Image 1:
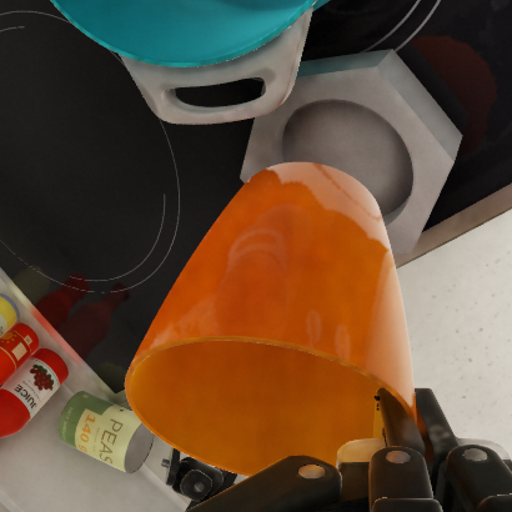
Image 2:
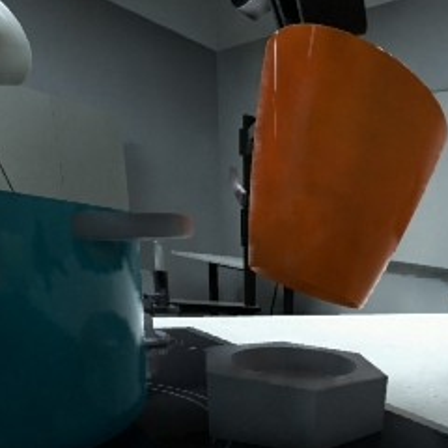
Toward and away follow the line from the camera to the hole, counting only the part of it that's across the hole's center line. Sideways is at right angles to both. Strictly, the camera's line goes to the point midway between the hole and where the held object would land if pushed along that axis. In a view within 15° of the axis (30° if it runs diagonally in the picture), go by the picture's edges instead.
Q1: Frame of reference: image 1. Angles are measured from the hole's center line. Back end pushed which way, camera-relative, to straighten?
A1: Toward the camera.

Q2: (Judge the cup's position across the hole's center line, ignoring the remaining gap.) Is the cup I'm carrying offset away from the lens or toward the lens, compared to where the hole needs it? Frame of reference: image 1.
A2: It's offset away from the lens.

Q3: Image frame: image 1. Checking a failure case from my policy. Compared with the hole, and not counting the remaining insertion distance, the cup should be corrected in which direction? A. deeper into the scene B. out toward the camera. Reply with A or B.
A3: B

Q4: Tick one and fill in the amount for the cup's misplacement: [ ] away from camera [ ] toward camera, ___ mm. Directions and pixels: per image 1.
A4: Away from camera, 3.8 mm

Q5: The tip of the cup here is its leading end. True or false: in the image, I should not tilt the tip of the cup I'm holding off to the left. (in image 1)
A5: True

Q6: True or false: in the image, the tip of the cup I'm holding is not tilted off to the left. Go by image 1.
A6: False

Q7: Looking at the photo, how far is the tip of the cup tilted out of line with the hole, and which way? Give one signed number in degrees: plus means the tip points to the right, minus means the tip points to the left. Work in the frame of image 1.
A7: -16.2°
